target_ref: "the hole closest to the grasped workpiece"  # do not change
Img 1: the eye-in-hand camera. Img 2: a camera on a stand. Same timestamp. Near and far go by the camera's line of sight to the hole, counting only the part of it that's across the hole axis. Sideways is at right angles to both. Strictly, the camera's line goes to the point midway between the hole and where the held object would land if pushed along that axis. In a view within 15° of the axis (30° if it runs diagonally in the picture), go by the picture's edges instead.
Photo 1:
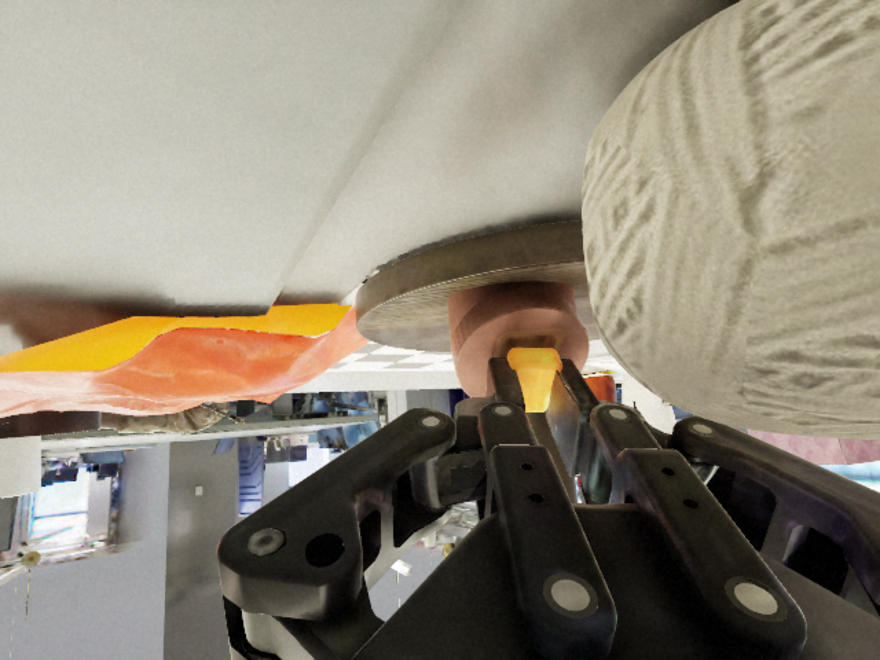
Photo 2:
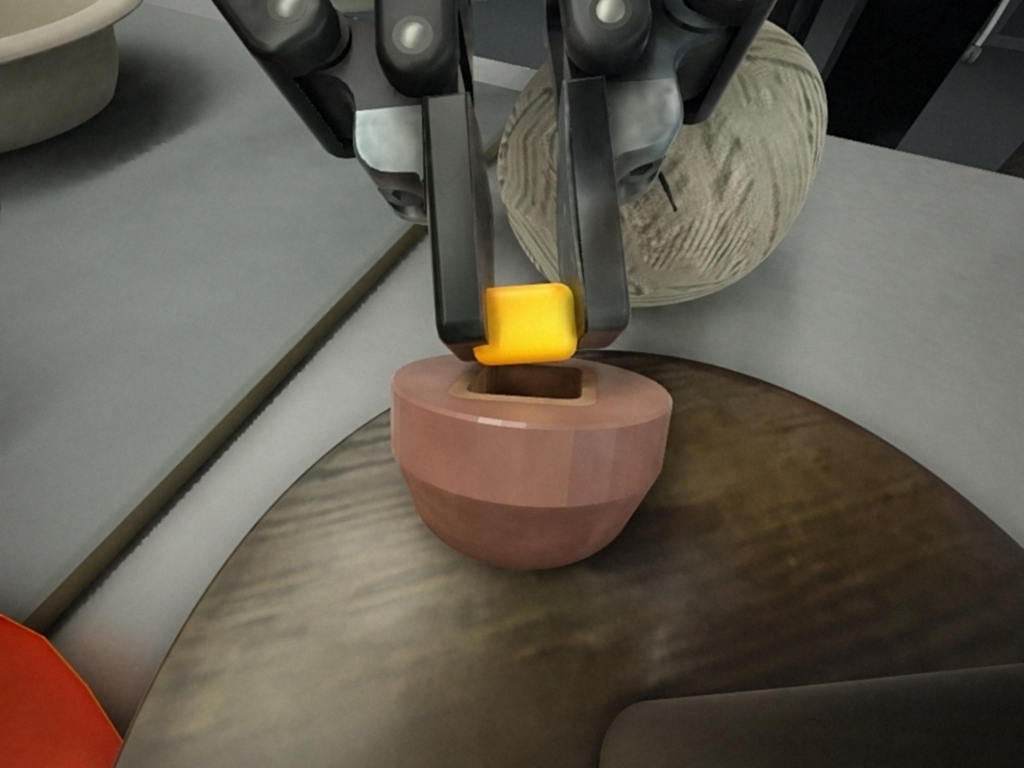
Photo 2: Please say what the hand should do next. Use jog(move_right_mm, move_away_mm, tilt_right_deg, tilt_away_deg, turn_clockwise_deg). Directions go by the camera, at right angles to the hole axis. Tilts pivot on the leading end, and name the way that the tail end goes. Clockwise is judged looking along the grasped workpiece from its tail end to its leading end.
jog(-0.1, -0.1, 9, -5, 0)
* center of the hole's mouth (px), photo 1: (523, 362)
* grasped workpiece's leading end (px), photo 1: (526, 369)
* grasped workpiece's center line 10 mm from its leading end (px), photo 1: (530, 388)
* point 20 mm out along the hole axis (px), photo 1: (540, 405)
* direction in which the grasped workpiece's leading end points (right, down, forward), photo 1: [0.02, -0.56, 0.83]
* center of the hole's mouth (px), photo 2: (530, 378)
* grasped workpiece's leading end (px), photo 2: (532, 358)
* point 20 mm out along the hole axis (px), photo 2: (539, 260)
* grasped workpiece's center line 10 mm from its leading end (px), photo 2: (528, 299)
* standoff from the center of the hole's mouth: 3.6 mm
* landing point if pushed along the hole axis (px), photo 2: (531, 378)
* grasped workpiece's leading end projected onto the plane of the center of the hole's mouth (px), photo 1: (523, 362)
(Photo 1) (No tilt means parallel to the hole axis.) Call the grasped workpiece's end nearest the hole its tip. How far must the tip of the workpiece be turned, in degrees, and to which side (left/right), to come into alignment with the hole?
6.2 degrees, left
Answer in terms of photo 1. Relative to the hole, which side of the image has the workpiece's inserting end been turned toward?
Right
